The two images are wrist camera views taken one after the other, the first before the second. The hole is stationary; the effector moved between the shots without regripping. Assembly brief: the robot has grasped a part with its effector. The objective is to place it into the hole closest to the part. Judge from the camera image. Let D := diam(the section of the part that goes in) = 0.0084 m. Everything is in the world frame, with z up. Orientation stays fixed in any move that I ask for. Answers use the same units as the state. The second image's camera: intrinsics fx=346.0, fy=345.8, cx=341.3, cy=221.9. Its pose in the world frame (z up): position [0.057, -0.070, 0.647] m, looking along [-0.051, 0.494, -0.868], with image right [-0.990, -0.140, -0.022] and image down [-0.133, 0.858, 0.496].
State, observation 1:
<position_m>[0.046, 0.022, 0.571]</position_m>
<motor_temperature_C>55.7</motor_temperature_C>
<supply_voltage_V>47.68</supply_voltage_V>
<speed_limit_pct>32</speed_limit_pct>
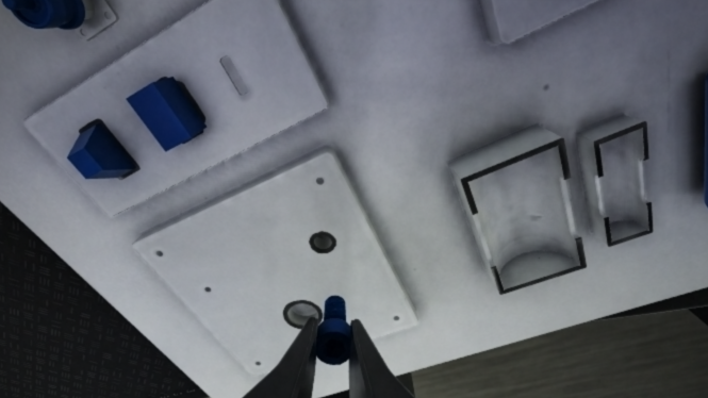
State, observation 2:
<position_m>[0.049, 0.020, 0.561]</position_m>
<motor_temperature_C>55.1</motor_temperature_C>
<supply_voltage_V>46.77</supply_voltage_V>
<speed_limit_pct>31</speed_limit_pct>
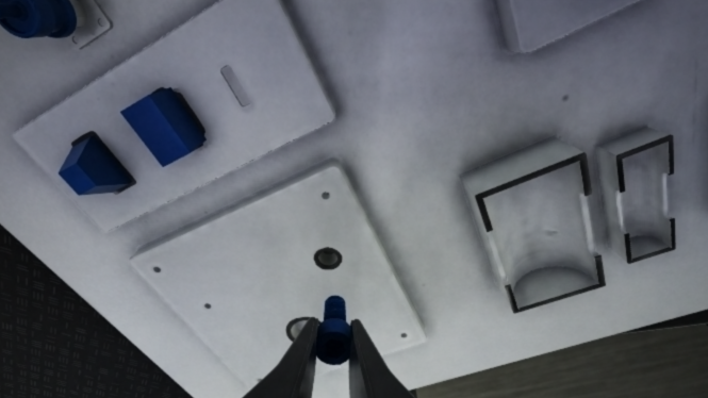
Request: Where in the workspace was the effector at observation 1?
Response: [0.046, 0.022, 0.571]
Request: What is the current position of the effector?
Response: [0.049, 0.020, 0.561]
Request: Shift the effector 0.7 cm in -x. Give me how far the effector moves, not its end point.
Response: [-0.007, 0.000, 0.000]
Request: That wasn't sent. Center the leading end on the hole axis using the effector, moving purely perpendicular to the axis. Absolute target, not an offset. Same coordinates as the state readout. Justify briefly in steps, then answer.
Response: Now at [0.049, 0.020, 0.561]
Move by [0.005, -0.003, 0.000]
x: 0.049 + 0.005 = 0.054
y: 0.020 - 0.003 = 0.017
z: 0.561 + 0.000 = 0.561
Final answer: [0.054, 0.017, 0.561]
